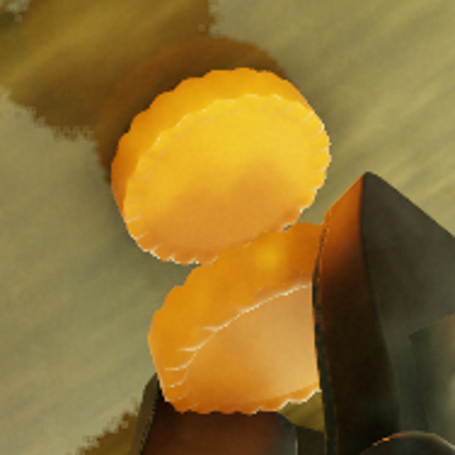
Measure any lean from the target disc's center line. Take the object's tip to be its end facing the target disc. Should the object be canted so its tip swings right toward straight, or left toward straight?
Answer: Left
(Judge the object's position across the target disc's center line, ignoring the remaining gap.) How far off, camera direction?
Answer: 4 mm too close to the camera.
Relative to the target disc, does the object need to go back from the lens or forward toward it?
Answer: Back from the lens, 4 mm.
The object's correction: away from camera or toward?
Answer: Away from the camera.
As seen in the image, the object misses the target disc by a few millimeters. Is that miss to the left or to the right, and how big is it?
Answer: To the left, 2 mm
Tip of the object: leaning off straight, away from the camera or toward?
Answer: Toward
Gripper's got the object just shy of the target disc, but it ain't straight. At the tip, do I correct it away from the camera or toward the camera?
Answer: Away
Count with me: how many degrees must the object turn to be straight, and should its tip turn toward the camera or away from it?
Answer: 3.6 degrees, away from the camera.
